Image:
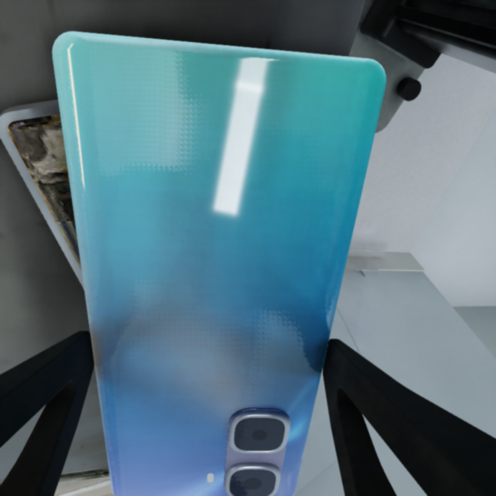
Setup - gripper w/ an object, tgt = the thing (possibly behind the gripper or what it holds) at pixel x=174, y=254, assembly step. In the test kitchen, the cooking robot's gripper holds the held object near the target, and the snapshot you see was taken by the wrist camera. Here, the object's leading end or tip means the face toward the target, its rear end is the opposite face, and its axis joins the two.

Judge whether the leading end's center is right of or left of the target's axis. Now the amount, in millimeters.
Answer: right, 8.5 mm

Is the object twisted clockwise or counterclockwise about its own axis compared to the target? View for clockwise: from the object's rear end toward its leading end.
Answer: clockwise

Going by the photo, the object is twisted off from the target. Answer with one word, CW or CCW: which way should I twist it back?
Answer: CCW

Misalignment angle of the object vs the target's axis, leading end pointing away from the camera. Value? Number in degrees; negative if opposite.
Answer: 13

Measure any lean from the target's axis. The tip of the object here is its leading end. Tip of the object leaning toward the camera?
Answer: No

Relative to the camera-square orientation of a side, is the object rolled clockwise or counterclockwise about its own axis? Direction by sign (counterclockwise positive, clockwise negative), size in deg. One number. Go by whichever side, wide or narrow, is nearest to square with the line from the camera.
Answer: 1

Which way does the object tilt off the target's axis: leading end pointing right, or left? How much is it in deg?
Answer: right, 9°

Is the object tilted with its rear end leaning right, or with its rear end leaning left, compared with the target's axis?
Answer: left

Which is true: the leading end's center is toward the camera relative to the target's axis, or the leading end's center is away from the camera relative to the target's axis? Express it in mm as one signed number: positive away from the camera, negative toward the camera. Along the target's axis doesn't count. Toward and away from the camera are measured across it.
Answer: 12.0

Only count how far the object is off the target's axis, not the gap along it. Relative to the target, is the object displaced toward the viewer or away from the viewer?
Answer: Away from the viewer
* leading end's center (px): (211, 342)
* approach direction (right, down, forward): [-0.20, -0.62, 0.75]
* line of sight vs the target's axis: 40°
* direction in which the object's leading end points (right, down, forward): [-0.04, -0.44, 0.90]
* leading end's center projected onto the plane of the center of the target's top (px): (201, 276)
